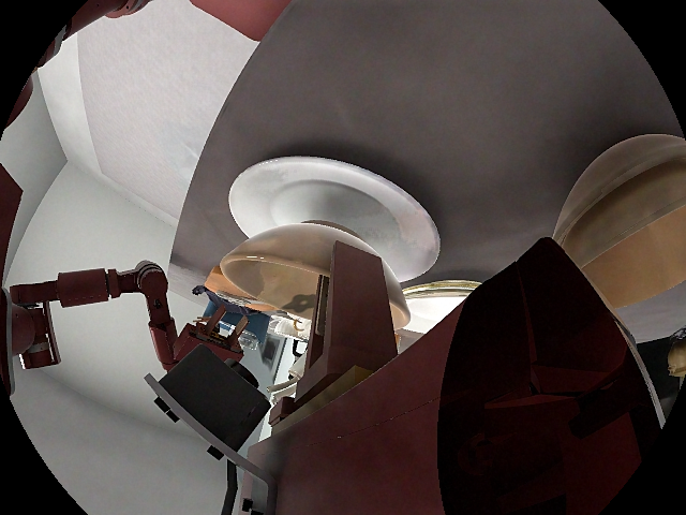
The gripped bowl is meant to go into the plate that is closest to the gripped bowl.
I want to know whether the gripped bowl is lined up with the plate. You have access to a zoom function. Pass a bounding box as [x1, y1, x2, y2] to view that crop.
[140, 10, 540, 410]
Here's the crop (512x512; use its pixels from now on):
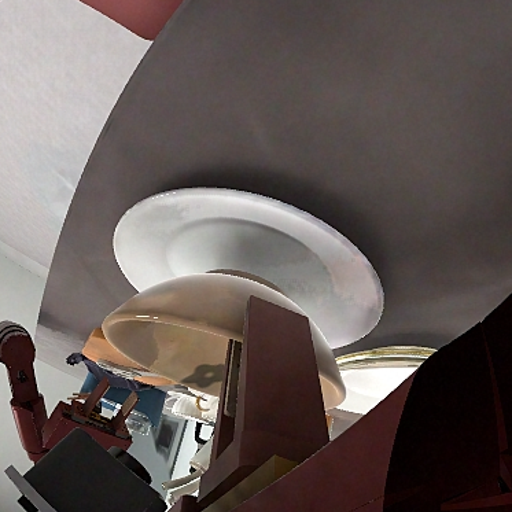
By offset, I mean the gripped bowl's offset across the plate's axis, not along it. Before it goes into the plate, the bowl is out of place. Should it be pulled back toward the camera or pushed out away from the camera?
Pushed out
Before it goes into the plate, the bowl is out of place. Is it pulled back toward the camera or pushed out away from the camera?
Pulled back
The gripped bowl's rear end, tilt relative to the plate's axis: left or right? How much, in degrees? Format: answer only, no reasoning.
0°
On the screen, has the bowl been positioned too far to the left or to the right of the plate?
It has been positioned too far to the right.
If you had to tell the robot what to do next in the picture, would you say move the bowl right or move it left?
I'd say move it left.
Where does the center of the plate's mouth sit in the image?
(240, 296)
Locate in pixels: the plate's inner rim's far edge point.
(227, 339)
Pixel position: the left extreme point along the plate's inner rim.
(119, 260)
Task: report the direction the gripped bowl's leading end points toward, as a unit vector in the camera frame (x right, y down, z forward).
[0.24, -0.87, 0.42]
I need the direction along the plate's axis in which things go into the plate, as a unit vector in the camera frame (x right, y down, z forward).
[0.24, -0.88, 0.42]
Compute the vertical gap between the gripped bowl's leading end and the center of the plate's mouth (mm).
8.5 mm
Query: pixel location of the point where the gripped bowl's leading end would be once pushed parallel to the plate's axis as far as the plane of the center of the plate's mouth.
(246, 286)
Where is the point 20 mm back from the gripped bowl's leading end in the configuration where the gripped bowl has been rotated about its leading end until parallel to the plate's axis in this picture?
(233, 329)
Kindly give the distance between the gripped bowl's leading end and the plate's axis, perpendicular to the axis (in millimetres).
15.0 mm
